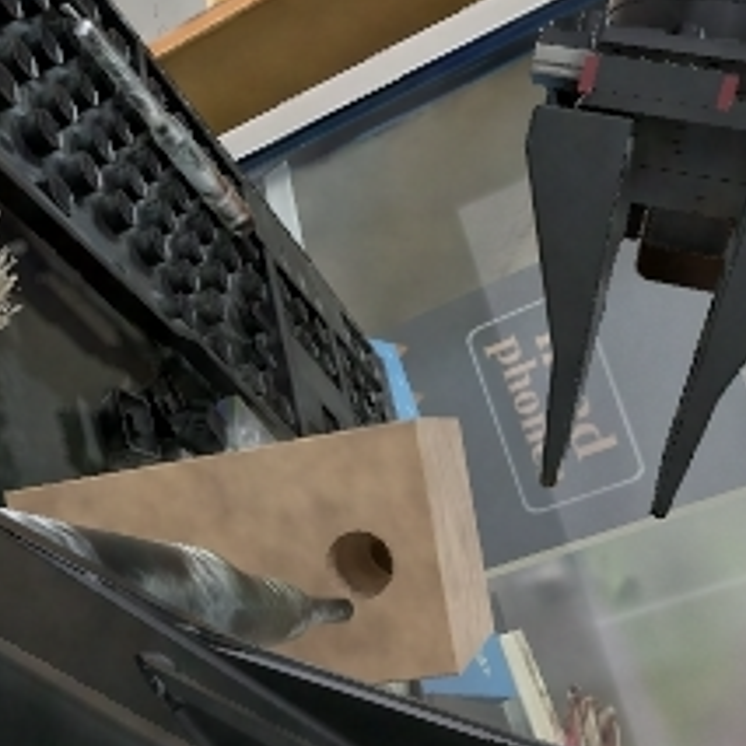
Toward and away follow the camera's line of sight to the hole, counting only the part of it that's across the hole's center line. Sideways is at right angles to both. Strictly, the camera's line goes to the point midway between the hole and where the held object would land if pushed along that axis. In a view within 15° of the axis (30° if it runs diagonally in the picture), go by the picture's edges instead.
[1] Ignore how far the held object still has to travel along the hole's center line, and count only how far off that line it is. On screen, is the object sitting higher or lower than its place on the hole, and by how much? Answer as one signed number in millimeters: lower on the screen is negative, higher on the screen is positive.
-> -5.4 mm
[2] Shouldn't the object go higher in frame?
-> Yes
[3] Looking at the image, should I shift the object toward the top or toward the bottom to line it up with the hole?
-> Shift it toward the top of the image.
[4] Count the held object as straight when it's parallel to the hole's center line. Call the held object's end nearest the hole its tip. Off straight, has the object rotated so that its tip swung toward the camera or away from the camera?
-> Toward the camera
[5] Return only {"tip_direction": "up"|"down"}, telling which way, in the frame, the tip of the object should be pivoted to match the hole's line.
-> {"tip_direction": "up"}
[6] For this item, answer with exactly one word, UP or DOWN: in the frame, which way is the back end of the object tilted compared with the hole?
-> UP
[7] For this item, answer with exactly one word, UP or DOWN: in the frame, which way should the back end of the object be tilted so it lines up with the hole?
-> DOWN
